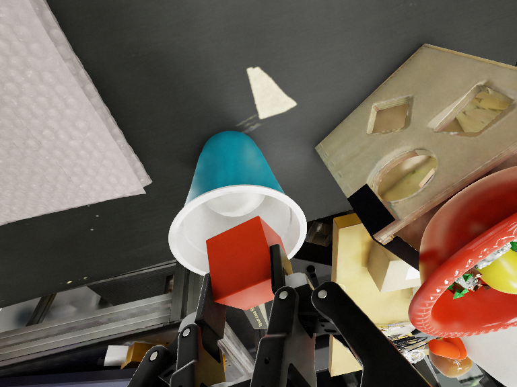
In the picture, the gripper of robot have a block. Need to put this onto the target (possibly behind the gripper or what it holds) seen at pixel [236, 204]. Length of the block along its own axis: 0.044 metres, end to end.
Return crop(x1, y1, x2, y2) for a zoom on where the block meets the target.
crop(160, 190, 300, 330)
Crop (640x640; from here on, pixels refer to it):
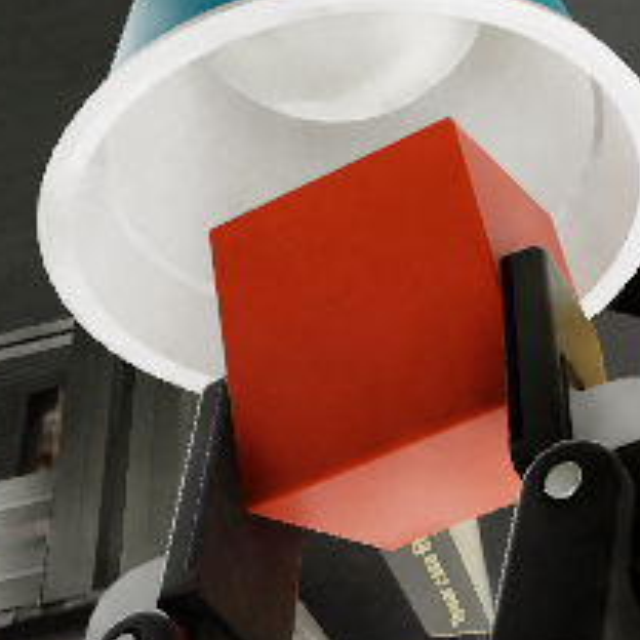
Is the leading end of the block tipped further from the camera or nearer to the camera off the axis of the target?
nearer
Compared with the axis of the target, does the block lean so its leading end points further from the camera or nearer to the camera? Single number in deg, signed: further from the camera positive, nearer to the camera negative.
-12
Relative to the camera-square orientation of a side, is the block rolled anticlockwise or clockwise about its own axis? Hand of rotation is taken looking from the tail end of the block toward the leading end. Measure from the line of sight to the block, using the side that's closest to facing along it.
anticlockwise
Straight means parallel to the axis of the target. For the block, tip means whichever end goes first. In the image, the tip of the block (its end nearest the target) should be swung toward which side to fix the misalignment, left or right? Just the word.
right
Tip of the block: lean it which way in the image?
Right
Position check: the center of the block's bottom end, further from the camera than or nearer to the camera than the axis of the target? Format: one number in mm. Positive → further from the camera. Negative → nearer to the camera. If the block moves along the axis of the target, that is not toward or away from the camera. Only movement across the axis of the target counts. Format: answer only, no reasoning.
4.5
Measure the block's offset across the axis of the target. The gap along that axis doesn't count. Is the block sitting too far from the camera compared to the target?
Yes
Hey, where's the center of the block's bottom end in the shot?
[389, 220]
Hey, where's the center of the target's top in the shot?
[346, 65]
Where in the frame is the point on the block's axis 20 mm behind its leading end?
[415, 331]
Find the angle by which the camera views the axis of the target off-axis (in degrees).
42
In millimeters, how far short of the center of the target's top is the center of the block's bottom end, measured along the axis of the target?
35.4 mm
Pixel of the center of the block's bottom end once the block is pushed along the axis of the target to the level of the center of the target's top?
[370, 80]
